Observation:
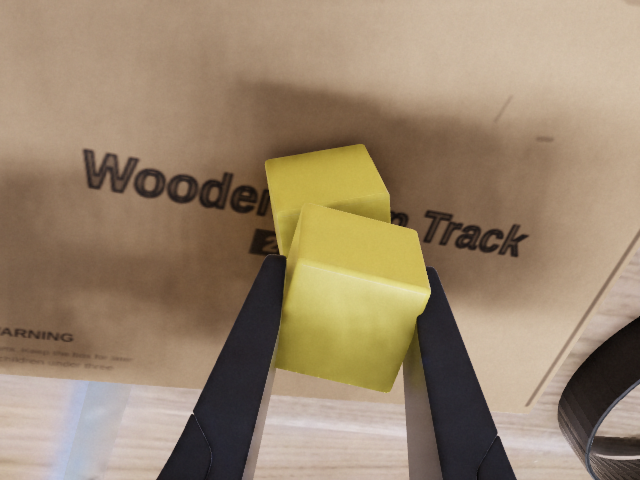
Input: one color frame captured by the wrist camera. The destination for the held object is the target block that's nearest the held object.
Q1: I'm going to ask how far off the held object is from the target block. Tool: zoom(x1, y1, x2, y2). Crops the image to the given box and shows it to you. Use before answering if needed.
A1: zoom(160, 170, 430, 440)
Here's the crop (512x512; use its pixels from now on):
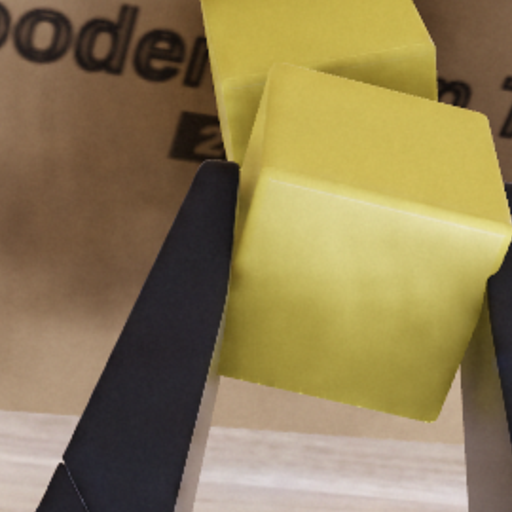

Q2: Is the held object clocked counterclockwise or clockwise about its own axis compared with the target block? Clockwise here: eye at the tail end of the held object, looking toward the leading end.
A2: Clockwise

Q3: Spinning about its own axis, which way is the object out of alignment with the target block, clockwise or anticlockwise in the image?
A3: It's out clockwise.

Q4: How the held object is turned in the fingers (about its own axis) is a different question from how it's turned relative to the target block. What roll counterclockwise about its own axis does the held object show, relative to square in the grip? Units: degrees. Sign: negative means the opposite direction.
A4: -10.8

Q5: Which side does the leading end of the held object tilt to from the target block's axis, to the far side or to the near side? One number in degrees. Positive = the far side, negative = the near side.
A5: 10.7

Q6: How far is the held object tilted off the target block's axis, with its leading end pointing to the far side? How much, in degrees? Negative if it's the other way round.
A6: 10.7

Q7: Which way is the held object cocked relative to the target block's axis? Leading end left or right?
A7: Right

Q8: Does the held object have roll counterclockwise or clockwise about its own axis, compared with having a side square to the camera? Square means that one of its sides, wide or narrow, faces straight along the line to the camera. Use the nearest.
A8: Clockwise

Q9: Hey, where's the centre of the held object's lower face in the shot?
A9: (350, 179)

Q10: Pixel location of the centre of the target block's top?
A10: (338, 151)

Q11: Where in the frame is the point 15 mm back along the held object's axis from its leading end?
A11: (352, 249)

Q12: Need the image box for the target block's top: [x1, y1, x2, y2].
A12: [220, 44, 444, 251]

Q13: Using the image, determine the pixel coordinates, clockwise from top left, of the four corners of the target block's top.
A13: (220, 82), (438, 44), (444, 213), (246, 251)

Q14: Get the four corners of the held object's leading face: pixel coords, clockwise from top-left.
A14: (272, 56), (489, 112), (421, 291), (219, 242)

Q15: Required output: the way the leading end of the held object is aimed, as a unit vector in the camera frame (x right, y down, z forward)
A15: [0.02, -0.46, 0.89]

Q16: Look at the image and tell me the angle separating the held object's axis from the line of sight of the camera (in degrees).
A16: 29.6°

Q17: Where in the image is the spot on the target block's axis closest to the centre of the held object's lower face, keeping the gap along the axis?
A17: (349, 182)

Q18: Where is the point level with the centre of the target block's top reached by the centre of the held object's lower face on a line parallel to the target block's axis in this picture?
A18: (339, 148)

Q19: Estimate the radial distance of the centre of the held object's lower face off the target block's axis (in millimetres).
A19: 0.5 mm
